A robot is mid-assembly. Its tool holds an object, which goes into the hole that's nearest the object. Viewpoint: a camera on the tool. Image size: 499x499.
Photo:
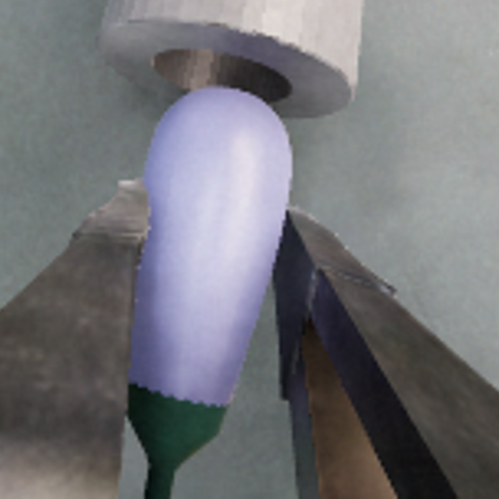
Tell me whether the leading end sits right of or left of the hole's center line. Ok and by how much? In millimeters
3 mm right
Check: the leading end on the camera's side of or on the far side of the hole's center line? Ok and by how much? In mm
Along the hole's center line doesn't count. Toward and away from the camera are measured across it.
Hard to tell from this view: somewhere between 2 mm to the camera's side and 9 mm to the far side. I'd look again from closer, or from another side.
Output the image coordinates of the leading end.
[231, 92]
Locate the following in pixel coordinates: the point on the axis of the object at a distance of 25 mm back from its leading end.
[213, 195]
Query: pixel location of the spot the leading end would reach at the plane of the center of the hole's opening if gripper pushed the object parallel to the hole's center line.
[233, 83]
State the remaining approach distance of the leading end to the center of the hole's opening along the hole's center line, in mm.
2 mm
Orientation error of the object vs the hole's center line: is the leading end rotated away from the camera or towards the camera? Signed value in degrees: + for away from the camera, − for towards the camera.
1
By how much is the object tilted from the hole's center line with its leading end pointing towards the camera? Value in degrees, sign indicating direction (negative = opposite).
-1
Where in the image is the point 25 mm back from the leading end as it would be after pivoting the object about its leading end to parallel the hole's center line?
[212, 195]
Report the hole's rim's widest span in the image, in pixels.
144
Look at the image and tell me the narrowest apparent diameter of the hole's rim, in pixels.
45
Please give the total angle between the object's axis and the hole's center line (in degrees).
1
